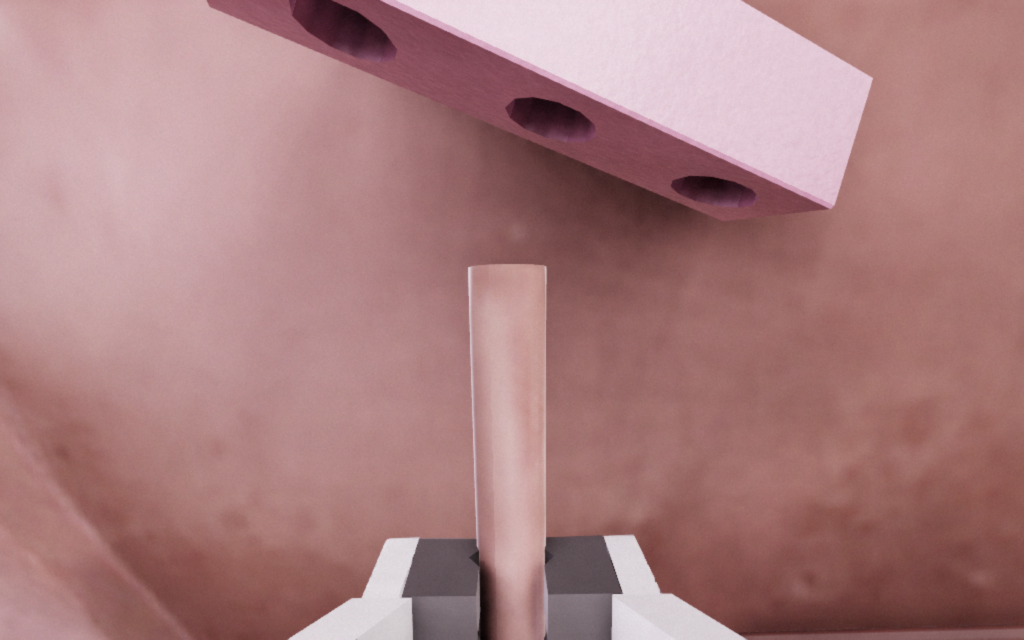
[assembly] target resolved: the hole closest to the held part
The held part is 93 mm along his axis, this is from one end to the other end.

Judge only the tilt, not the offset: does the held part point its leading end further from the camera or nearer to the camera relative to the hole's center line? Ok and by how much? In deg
0°
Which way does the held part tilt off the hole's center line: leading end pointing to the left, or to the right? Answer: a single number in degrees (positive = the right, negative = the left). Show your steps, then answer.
Leading end at (507, 267)
50 mm back along its center line: (511, 594)
If it were straight, that would be at (412, 583)
The difference has a component of 97.8 px to the right
At about 6.56 px/mm, that's 97.8 / 6.56 = 14.9 mm
Its back end leans asin(14.9 / 50) = 17° that way, so its leading end points to the left
Final answer: -17
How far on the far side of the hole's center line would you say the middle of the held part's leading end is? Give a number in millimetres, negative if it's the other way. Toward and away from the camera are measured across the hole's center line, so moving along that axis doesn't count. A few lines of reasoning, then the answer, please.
Leading end at (507, 267), hole at (550, 121)
Gap along the axis ≈ 21.7 mm
Pushed straight in, it lands at (548, 129)
Its miss has a component of 8.0 px further from the camera
Scale that way ≈ 2.41 px/mm
Offset = 8.0 / 2.41 = 3.3 mm
Final answer: 3.3
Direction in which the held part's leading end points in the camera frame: [-0.01, -1.00, -0.02]
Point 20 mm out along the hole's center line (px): (511, 254)
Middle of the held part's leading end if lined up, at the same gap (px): (507, 265)
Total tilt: 17°
